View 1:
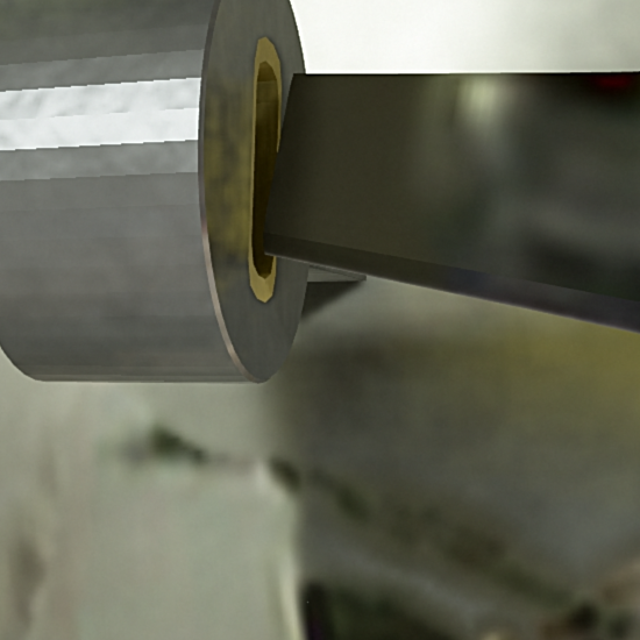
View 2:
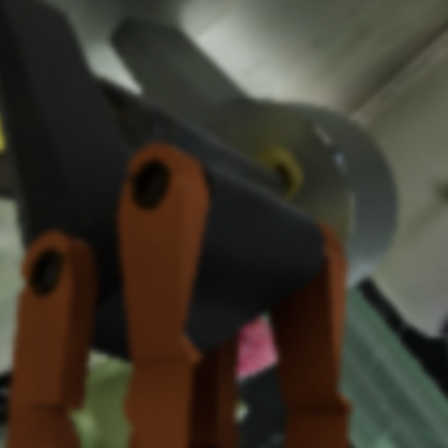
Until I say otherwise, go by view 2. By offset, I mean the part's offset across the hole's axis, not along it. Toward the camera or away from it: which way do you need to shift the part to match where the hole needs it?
Toward
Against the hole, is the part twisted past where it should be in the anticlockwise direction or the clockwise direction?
clockwise
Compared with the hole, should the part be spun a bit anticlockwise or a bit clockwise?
anticlockwise
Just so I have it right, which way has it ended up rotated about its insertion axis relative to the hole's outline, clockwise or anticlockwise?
Clockwise
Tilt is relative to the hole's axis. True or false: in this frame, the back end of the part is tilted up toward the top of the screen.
True
